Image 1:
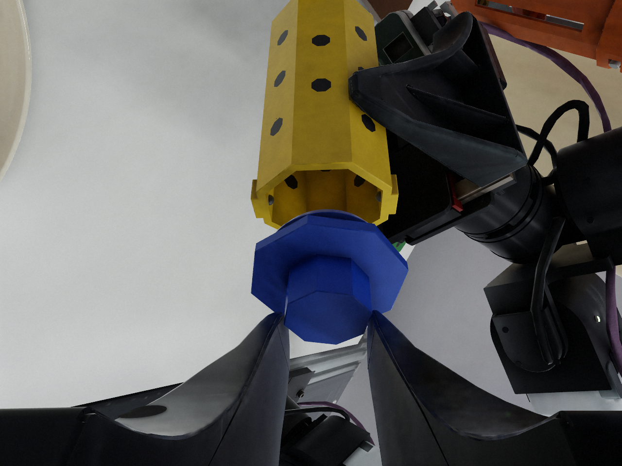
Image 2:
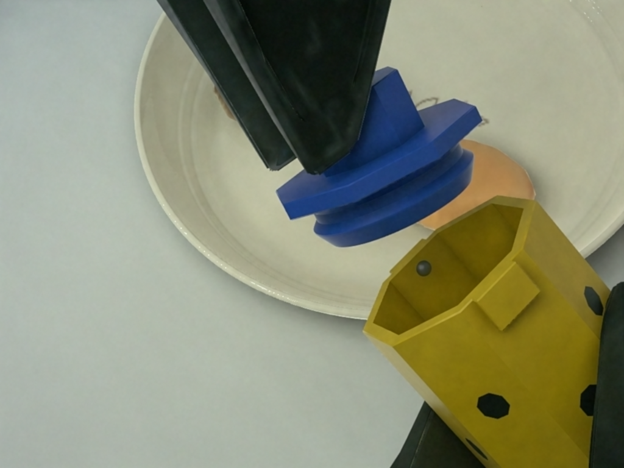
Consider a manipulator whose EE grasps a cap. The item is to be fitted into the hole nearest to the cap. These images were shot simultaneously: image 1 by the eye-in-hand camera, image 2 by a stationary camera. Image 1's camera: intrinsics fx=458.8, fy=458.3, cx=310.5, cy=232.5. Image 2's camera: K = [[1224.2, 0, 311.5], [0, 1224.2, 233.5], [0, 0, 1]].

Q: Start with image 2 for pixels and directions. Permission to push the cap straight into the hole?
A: Not yet. Swing the cap's back end 14 deg left and 3 deg towards the camera, pivoting on its leading end. Shift the cap 1 mm left and 1 mm away from the camera. Then push it straight in.

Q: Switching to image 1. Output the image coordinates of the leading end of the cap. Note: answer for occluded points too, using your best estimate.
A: (327, 248)

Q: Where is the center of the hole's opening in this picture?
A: (324, 207)

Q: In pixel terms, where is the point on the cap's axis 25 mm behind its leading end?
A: (327, 308)

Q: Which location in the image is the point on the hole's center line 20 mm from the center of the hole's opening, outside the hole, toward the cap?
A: (324, 256)

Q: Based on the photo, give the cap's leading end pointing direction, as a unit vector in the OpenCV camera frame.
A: [0.03, -0.67, 0.74]

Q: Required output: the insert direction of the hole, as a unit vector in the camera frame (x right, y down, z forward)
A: [0.01, -0.84, 0.54]

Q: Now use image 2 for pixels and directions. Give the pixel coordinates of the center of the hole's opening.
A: (446, 267)

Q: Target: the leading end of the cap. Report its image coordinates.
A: (401, 209)

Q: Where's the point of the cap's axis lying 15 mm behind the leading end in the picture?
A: (371, 149)

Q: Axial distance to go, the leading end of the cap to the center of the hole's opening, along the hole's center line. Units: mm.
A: 18 mm

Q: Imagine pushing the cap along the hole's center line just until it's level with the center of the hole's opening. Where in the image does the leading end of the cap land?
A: (449, 265)

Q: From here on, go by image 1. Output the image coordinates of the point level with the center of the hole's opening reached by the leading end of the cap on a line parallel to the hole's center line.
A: (326, 206)

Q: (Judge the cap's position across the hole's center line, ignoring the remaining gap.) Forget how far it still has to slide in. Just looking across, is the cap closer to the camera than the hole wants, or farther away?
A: closer

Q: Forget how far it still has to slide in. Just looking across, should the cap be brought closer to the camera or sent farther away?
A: farther away

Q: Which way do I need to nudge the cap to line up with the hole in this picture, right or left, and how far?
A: Left, 1 mm

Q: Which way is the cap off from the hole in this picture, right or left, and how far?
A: Right, 1 mm
